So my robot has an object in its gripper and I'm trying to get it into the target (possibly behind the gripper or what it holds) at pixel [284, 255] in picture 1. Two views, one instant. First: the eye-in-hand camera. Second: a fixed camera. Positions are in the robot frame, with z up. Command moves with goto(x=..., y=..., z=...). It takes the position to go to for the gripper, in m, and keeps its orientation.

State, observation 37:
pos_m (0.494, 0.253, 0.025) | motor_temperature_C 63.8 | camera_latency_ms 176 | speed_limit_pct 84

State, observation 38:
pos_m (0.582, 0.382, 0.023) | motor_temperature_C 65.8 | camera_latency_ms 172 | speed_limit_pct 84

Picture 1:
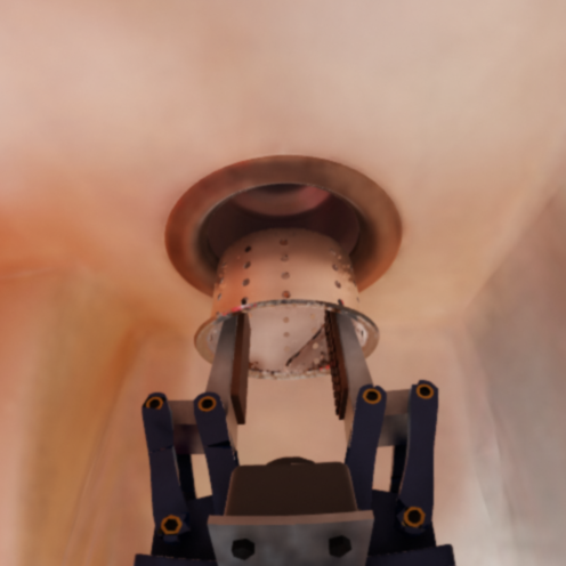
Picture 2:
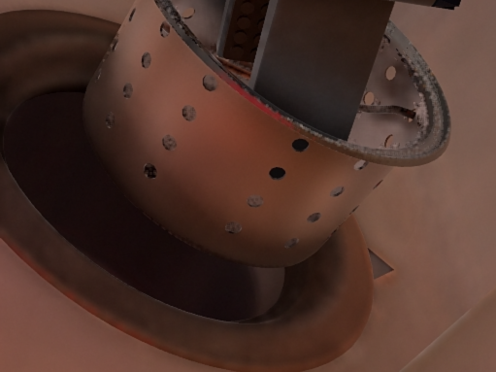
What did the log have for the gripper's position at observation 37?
(0.494, 0.253, 0.025)

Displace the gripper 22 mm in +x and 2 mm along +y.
goto(x=0.604, y=0.384, z=0.023)

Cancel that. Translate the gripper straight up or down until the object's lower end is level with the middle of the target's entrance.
goto(x=0.582, y=0.382, z=0.019)
